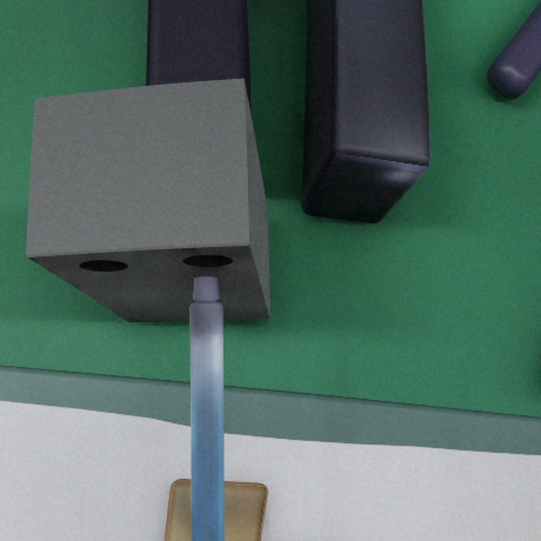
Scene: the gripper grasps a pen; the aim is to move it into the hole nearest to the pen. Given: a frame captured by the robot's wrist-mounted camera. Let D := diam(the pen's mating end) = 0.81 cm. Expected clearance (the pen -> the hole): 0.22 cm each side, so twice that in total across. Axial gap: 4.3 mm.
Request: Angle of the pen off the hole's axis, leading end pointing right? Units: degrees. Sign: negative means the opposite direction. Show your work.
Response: Leading end at x=206, y=278
50 mm back along its center line: x=207, y=484
If it were straight, that would be at x=206, y=485
The difference has a component of 0.7 px right
At about 4.16 px/mm, that's 0.7 / 4.16 = 0.2 mm
Its tail end leans asin(0.2 / 50) = 0° that way
Final answer: 0
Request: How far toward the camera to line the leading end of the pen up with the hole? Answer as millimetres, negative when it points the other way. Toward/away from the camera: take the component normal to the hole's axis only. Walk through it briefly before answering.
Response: Leading end at x=206, y=278, hole at x=207, y=261
Gap along the axis ≈ 4.3 mm
Pushed straight in, it lands at x=205, y=261
Its miss has a component of 0.0 px away from the camera
Scale that way ≈ 0.98 px/mm
Offset = 0.0 / 0.98 = 0.0 mm
Final answer: 0.0
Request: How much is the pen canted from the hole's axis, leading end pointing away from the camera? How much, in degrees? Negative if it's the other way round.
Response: -3
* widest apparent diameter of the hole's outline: 50 px
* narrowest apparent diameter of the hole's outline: 12 px
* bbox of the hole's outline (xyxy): [182, 254, 232, 267]
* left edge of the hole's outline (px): x=182, y=261
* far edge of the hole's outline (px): x=207, y=267
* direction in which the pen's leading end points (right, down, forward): [-0.01, -1.00, 0.00]
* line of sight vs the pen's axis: 81°
